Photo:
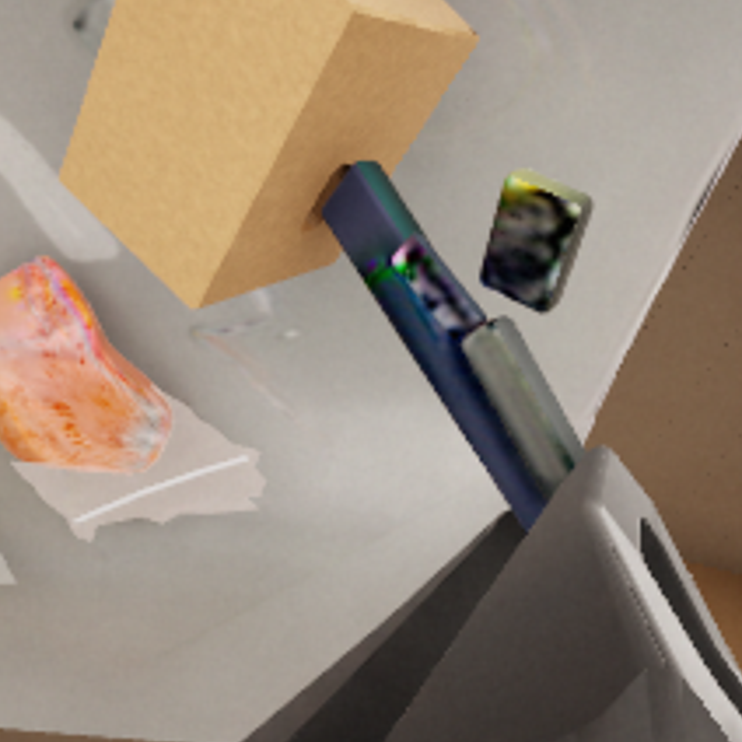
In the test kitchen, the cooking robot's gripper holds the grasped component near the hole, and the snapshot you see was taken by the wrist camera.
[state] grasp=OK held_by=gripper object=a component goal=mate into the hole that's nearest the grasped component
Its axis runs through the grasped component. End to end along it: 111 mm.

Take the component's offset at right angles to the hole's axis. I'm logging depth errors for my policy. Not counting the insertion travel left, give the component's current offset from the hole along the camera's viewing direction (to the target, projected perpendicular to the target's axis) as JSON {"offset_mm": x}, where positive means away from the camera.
{"offset_mm": -5}

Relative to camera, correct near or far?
Far

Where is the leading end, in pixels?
[345, 183]

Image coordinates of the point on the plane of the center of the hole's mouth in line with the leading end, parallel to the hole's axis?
[335, 172]

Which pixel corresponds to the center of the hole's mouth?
[328, 198]

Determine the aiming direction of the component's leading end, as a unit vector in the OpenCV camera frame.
[-0.53, -0.85, 0.03]

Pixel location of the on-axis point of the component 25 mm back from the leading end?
[424, 308]

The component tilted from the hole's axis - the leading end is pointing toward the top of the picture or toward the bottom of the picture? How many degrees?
13° up

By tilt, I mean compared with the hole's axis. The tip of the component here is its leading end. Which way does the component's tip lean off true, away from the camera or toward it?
Away

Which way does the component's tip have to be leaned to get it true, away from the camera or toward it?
Toward

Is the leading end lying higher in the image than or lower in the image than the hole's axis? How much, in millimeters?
4 mm higher

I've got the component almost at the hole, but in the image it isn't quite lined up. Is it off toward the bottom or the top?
top

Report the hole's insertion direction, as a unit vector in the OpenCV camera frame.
[-0.71, -0.70, -0.02]

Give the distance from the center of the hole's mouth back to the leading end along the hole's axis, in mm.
2
